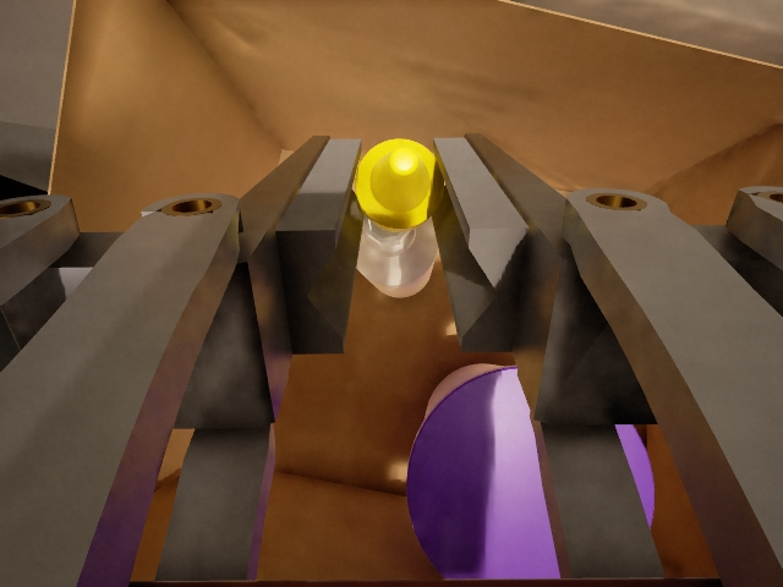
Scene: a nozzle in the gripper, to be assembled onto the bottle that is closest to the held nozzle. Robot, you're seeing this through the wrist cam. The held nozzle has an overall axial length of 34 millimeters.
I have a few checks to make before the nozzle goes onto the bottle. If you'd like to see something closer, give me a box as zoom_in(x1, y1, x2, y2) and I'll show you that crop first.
zoom_in(290, 110, 480, 300)
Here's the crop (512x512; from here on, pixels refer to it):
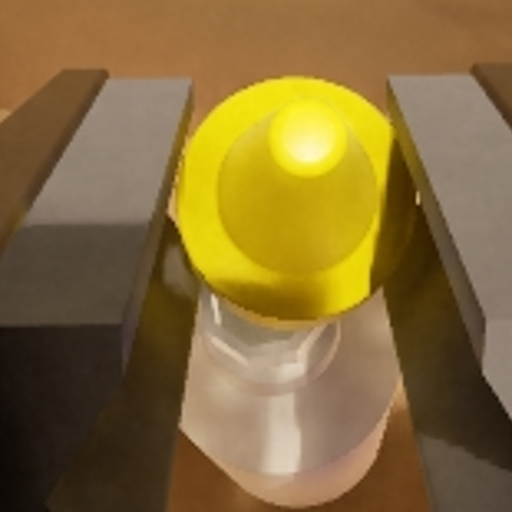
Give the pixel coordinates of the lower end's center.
(292, 220)
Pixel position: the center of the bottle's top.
(261, 294)
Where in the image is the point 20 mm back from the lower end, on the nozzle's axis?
(300, 177)
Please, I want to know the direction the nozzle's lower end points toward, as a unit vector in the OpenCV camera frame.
[-0.02, -0.05, 1.00]
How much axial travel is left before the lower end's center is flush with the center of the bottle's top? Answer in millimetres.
Can't tell exactly from nearly end-on: roughly 28 to 44 mm. A side view would settle it.
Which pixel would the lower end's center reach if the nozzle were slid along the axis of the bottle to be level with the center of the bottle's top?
(303, 296)
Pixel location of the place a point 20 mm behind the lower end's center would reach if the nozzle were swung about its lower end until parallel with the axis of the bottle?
(281, 147)
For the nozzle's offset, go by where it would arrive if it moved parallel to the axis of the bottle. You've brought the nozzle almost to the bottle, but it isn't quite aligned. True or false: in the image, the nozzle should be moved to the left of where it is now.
True
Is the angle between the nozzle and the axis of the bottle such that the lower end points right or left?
Left
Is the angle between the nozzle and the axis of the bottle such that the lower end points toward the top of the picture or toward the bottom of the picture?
Up
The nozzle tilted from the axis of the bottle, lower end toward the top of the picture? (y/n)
Yes
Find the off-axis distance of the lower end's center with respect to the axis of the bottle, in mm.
4.8
